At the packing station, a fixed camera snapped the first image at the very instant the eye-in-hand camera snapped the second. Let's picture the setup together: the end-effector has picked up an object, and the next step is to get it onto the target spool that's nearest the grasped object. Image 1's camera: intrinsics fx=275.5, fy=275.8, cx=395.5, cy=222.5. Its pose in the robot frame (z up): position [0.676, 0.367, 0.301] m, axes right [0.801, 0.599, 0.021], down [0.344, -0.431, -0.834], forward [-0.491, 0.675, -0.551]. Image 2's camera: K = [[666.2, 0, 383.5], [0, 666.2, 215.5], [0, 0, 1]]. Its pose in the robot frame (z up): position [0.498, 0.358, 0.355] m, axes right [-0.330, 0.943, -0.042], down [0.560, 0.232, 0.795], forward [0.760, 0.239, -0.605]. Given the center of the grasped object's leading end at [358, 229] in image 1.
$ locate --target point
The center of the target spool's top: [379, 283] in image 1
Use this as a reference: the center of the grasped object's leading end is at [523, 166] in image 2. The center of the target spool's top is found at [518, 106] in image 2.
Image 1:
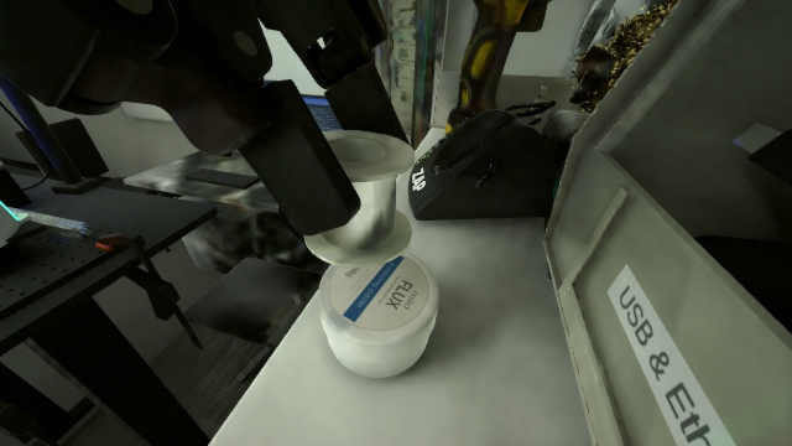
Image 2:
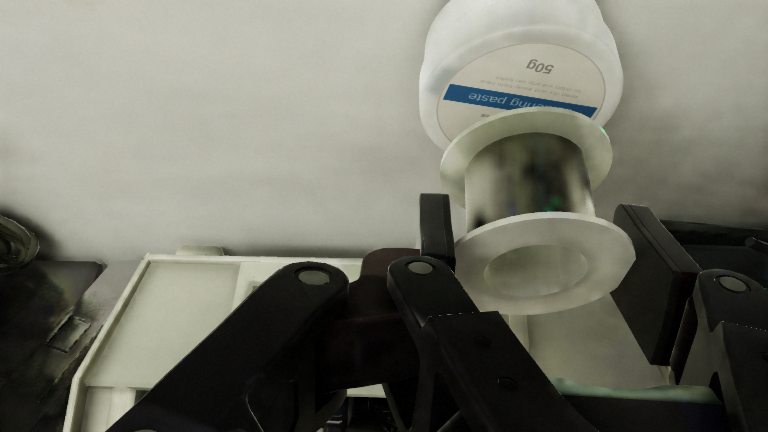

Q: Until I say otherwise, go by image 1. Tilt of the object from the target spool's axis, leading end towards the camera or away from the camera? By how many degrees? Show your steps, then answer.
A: Leading end at [358, 229]
30 mm back along its center line: [355, 157]
If it were straight, that would be at [353, 157]
The difference has a component of 0.3 px towards the camera
At about 1.04 px/mm, that's 0.3 / 1.04 = 0.3 mm
Its back end leans asin(0.3 / 30) = 1° that way, so its leading end points away from the camera
So: away, 1 degree
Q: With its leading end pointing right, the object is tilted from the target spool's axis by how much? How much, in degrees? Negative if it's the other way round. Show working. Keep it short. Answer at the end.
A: Leading end at [358, 229]
30 mm back along its center line: [355, 157]
If it were straight, that would be at [353, 157]
The difference has a component of 1.7 px right
At about 2.96 px/mm, that's 1.7 / 2.96 = 0.6 mm
Its back end leans asin(0.6 / 30) = 1° that way, so its leading end points left
So: -1
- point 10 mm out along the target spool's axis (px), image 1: [378, 267]
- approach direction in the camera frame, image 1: [-0.02, 0.83, 0.55]
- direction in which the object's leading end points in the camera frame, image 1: [-0.04, 0.83, 0.56]
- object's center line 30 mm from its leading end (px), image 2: [533, 263]
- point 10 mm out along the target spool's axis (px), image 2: [521, 130]
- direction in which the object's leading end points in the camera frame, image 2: [0.04, -0.81, 0.59]
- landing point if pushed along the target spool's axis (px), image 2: [514, 87]
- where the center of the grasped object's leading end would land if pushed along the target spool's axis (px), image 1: [362, 283]
